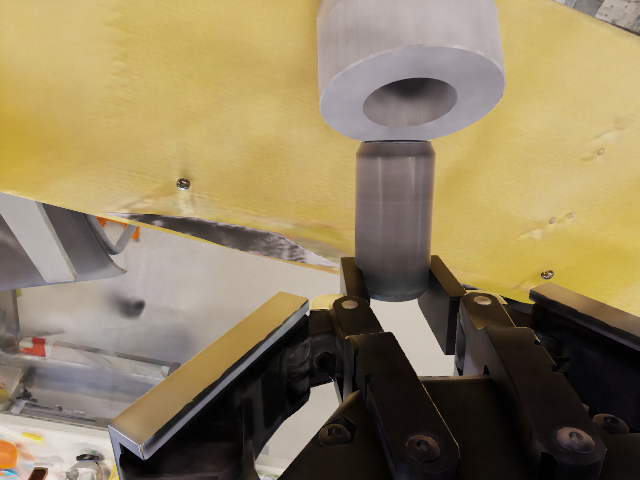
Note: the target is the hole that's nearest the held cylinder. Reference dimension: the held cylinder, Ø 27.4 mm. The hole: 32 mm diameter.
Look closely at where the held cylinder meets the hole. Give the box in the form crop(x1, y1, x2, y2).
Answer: crop(250, 10, 580, 340)
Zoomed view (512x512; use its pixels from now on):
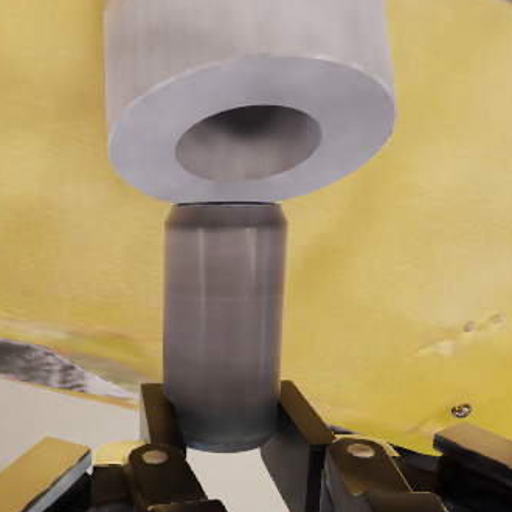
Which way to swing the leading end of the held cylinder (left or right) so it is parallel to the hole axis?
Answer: left
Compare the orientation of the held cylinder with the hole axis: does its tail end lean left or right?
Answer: left
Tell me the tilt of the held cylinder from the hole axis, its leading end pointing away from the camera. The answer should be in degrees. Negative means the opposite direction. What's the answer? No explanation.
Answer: -28
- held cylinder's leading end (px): [225, 204]
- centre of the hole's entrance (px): [247, 147]
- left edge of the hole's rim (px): [175, 156]
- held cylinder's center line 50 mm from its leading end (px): [219, 417]
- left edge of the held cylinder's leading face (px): [169, 204]
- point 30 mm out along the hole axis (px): [256, 274]
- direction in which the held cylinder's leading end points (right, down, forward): [-0.02, -0.96, -0.27]
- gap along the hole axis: 13.0 mm
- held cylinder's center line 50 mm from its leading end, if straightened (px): [240, 431]
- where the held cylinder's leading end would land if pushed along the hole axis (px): [222, 150]
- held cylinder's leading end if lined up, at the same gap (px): [251, 201]
